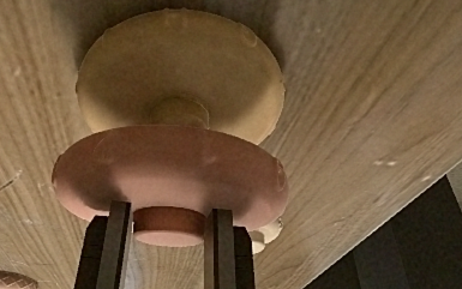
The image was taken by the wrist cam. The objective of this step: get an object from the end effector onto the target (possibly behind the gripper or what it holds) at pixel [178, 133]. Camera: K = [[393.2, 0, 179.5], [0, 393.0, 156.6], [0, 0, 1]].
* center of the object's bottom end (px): (172, 172)
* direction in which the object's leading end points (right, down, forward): [0.05, -0.91, 0.41]
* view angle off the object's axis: 68 degrees
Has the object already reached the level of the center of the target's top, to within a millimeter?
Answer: no
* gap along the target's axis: 25.1 mm
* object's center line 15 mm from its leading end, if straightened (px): (170, 206)
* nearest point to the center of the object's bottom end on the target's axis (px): (176, 182)
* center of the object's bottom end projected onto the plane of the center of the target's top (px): (175, 122)
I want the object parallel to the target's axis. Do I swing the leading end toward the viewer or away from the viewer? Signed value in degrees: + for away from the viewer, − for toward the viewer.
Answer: 11
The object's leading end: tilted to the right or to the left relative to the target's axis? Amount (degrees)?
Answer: right, 1 degree
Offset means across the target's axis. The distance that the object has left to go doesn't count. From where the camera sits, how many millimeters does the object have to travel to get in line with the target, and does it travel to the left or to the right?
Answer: 1.7 mm, to the right
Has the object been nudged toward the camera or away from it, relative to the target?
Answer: Toward it
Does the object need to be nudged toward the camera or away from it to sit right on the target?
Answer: Away from it
